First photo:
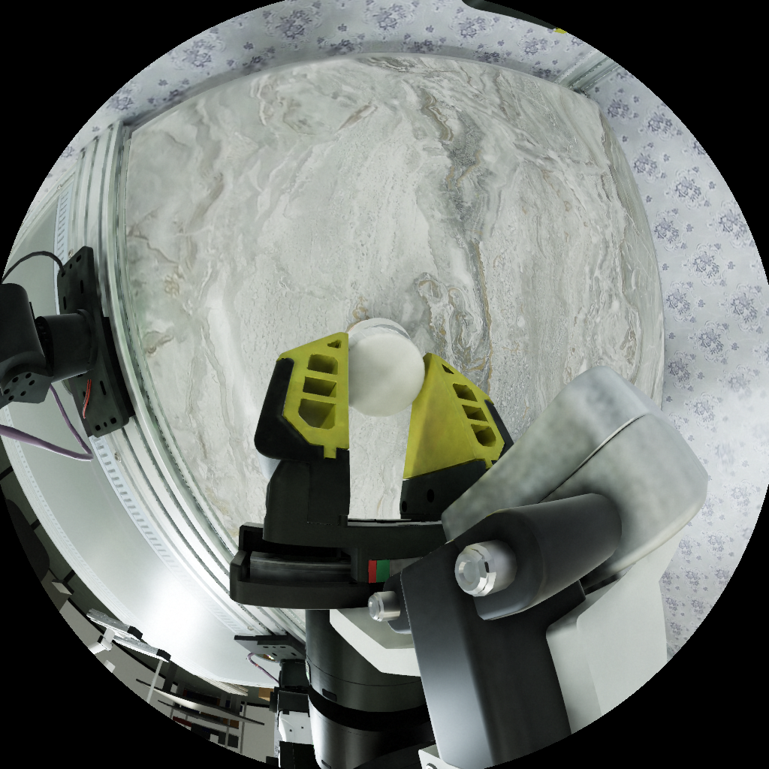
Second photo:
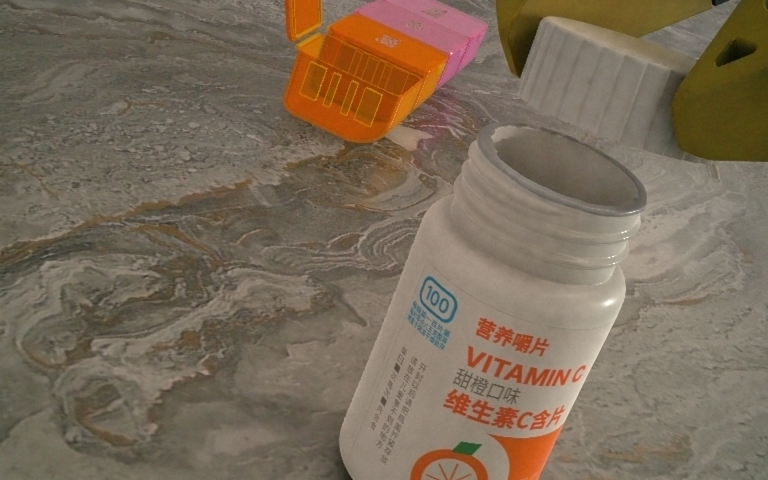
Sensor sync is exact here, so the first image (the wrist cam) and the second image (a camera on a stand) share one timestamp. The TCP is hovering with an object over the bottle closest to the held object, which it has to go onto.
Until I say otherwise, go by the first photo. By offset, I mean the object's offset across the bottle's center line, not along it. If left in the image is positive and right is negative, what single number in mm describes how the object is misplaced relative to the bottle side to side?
+5.5 mm

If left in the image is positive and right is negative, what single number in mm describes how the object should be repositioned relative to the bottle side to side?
-5.5 mm

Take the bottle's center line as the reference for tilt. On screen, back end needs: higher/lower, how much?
Higher, 7°

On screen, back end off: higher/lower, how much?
Lower, 7°

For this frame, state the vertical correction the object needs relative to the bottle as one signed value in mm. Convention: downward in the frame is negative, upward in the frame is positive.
+3.9 mm

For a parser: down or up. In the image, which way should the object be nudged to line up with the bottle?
up

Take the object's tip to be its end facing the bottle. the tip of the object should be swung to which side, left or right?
right

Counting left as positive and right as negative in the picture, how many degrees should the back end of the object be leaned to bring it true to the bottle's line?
7°

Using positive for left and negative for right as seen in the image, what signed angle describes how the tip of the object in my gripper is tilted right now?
7°
